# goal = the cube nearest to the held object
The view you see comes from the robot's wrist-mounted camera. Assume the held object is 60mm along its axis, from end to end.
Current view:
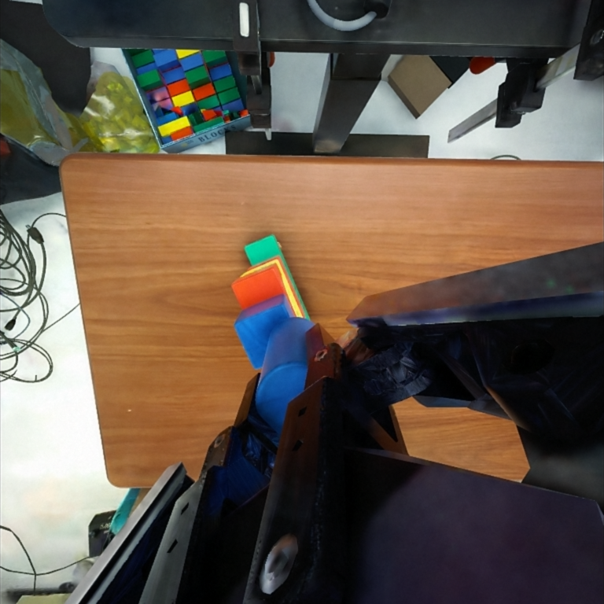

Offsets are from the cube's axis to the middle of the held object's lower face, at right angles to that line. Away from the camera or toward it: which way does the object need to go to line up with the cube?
toward
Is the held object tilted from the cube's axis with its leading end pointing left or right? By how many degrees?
Right, 1°
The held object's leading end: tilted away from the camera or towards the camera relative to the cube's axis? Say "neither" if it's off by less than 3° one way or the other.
neither
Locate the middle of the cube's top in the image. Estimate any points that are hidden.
[268, 338]
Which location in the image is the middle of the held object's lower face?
[296, 343]
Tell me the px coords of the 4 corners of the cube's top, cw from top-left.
[231, 324], [283, 303], [304, 351], [254, 371]
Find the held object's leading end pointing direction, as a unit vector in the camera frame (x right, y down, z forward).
[-0.02, -0.21, 0.98]
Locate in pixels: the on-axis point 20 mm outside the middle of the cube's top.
[265, 352]
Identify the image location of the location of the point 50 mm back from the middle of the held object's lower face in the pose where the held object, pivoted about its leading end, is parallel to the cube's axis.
[298, 389]
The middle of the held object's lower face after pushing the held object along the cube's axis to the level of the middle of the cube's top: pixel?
[296, 342]
